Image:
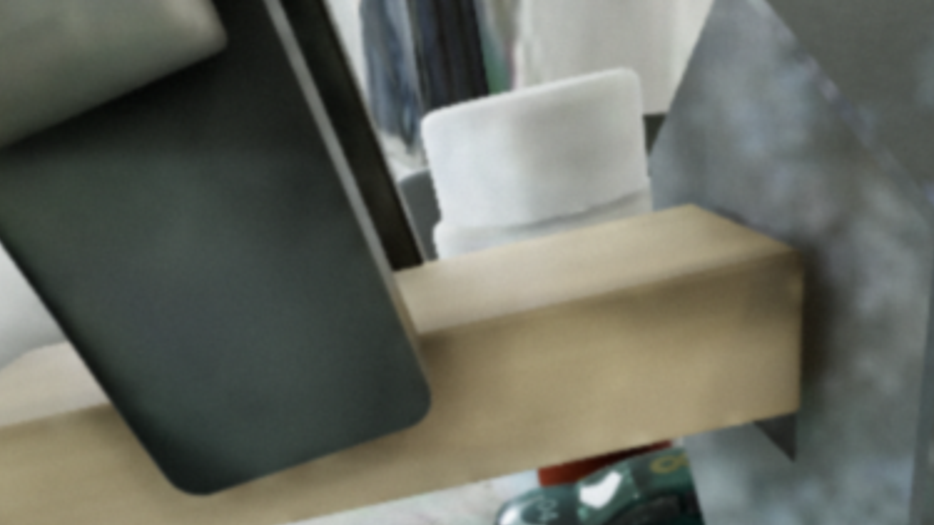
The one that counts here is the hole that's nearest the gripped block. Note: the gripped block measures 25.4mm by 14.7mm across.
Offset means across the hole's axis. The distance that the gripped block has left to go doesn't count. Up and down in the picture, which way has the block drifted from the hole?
Up

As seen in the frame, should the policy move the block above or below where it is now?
Below

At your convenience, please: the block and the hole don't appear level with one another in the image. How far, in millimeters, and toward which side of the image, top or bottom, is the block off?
Toward the top, 5.3 mm

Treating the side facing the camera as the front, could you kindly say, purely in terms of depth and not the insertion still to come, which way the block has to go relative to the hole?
Toward the back

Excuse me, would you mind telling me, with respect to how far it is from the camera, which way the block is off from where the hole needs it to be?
Too near the camera

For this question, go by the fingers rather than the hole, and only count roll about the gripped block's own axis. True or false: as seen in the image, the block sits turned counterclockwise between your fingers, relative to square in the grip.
True
